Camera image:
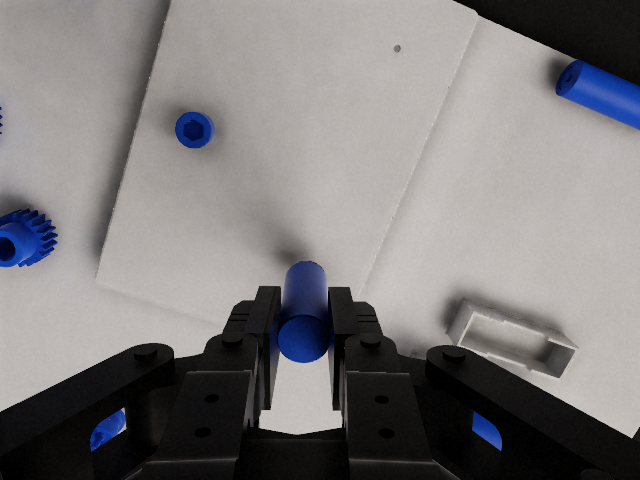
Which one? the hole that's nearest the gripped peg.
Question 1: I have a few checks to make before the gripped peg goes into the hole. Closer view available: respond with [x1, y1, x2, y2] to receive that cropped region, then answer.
[230, 200, 390, 360]
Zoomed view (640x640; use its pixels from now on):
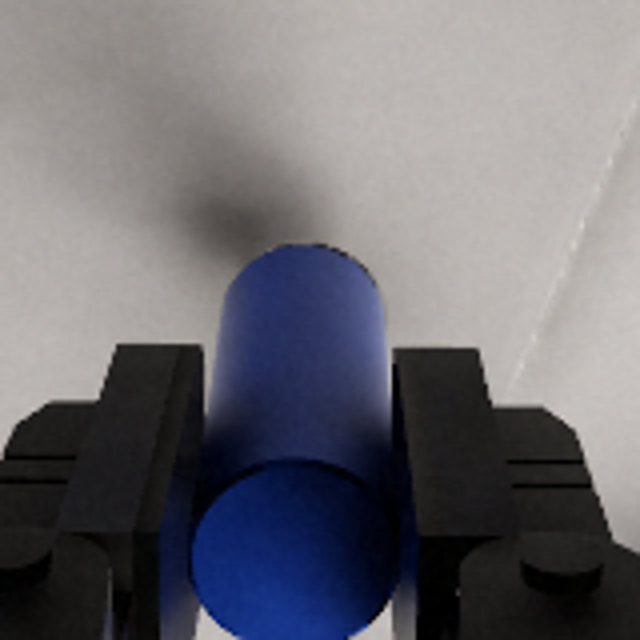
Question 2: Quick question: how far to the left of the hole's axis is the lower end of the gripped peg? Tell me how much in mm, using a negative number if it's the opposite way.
0
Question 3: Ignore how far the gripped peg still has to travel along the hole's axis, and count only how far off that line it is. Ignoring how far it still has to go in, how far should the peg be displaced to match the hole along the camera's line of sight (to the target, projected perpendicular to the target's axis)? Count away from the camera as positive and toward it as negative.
+4 mm
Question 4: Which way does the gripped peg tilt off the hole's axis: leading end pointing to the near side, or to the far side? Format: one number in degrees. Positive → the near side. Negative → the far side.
0
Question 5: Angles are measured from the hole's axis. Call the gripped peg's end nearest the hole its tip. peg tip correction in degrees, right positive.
-2
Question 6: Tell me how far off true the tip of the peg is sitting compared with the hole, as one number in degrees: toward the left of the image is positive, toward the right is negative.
-2°
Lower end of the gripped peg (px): [302, 320]
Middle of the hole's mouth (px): [304, 319]
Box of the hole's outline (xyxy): [224, 243, 385, 394]
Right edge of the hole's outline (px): [385, 315]
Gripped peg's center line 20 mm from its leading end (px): [299, 402]
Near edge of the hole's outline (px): [300, 243]
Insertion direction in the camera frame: [-0.05, -0.28, 0.96]
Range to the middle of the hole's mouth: 20.1 cm
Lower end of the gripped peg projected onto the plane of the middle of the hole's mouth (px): [300, 284]
